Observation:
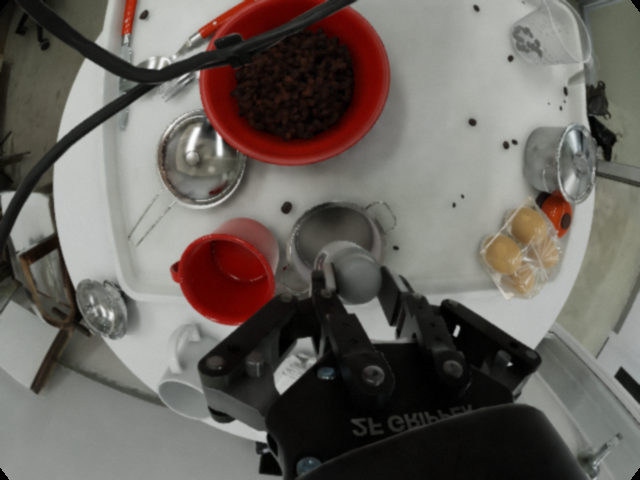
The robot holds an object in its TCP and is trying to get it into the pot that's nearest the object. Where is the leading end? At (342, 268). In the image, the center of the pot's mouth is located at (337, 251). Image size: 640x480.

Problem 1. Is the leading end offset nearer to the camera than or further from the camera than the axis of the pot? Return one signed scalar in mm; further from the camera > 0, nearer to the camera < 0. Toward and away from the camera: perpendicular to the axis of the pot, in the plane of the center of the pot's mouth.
-0.1
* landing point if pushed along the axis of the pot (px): (337, 251)
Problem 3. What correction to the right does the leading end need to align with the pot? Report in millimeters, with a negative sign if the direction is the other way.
-0.5
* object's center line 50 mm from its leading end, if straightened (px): (350, 299)
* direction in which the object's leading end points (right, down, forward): [-0.07, -0.02, 1.00]
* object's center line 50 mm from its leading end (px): (353, 277)
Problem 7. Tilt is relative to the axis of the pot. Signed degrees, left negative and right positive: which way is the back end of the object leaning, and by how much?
+7°
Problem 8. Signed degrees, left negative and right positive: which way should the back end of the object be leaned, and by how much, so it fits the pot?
-7°
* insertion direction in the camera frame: [-0.03, -0.32, 0.95]
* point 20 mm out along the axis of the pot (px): (339, 259)
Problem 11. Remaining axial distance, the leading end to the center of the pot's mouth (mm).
Can't tell exactly at this size: probably 21 to 48 mm. A closer look would settle it.
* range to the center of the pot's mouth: 26.2 cm
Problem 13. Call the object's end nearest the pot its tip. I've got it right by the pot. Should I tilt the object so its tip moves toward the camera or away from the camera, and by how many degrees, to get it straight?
Tip toward the camera, 17°
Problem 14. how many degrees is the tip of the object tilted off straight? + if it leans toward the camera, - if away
-17°
